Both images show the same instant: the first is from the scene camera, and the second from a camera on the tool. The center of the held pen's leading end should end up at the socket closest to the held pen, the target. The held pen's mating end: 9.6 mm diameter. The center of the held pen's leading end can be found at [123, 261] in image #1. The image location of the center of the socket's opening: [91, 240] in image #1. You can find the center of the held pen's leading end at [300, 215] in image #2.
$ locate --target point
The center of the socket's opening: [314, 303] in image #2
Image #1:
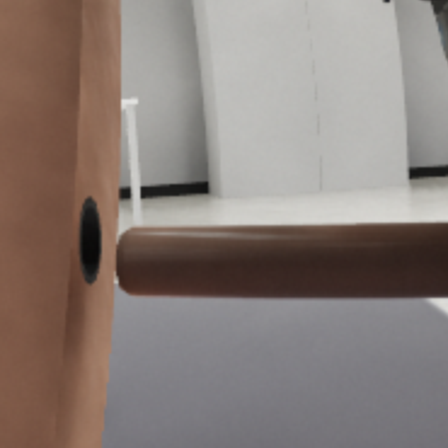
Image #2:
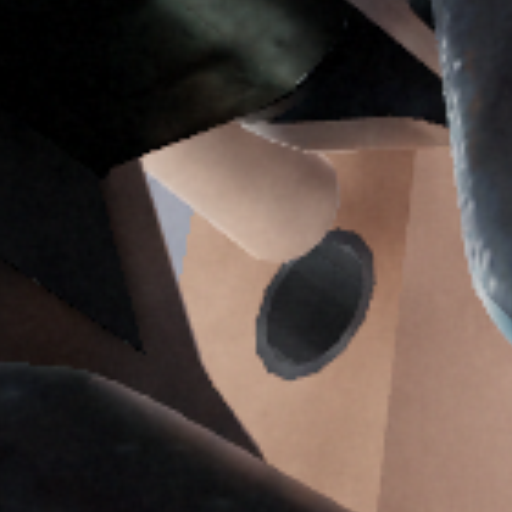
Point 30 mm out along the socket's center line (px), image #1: [298, 236]
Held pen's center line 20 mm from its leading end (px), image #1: [269, 261]
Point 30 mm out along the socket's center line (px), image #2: [42, 111]
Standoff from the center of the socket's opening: 5.7 mm
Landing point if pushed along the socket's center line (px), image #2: [349, 250]
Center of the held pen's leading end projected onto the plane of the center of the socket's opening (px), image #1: [83, 261]

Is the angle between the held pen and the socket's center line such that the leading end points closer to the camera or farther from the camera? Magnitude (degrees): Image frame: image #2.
1° farther

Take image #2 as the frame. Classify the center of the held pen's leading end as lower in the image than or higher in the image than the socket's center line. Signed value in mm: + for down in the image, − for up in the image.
-5.0

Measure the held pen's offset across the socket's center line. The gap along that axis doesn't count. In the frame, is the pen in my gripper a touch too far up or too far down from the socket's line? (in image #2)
up

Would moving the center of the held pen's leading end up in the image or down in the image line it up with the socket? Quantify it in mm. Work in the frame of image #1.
2.9 mm up

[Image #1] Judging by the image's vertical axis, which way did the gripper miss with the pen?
Down
